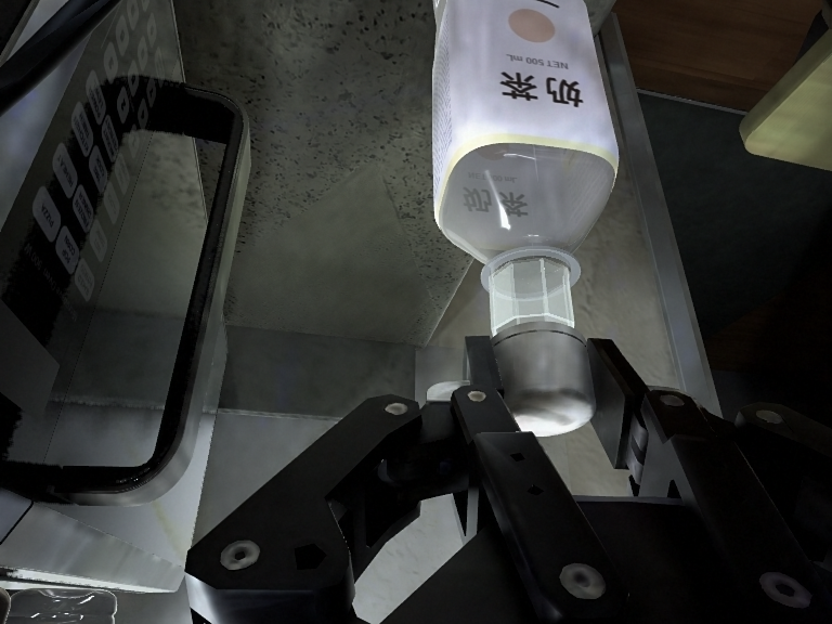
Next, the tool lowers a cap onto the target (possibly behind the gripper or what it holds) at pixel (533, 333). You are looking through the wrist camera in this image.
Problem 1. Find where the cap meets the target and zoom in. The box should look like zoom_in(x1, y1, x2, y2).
zoom_in(420, 300, 620, 500)
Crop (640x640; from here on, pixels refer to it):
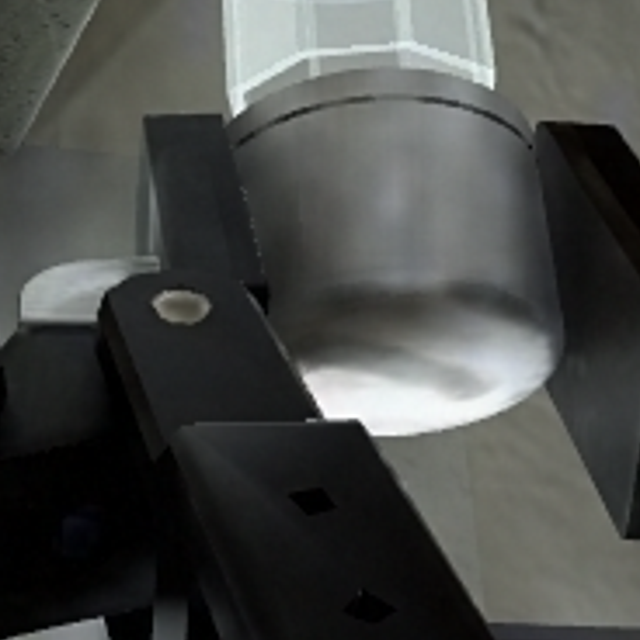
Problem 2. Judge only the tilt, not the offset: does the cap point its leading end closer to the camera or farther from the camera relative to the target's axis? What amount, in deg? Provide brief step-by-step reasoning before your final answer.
If it were straight, the cap would be seen about 66° from end-on
It's seen about 59° from end-on
Its back end leans 66 - 59 = 7° closer to the camera, so its leading end points farther from the camera
Answer: farther, 7°
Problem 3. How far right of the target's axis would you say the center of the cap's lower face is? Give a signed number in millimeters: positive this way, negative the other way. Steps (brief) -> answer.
Leading end at (368, 157), target at (363, 105)
Gap along the axis ≈ 4.4 mm
Pushed straight on, it lands at (364, 116)
Its miss has a component of 0.1 px right
Scale that way ≈ 10.59 px/mm
Offset = 0.1 / 10.59 = 0.0 mm
Answer: 0.0
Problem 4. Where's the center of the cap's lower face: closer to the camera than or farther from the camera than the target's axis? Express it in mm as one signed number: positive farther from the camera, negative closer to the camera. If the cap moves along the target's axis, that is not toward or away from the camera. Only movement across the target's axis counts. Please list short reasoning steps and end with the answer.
Leading end at (368, 157), target at (363, 105)
Gap along the axis ≈ 4.4 mm
Pushed straight on, it lands at (364, 116)
Its miss has a component of 11.2 px farther from the camera
Scale that way ≈ 4.43 px/mm
Offset = 11.2 / 4.43 = 2.5 mm
Answer: 2.5
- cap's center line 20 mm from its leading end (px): (387, 347)
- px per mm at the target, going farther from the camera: 4.5
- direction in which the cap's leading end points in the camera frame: [0.04, -0.82, 0.58]
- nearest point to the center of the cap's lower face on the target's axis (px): (367, 146)
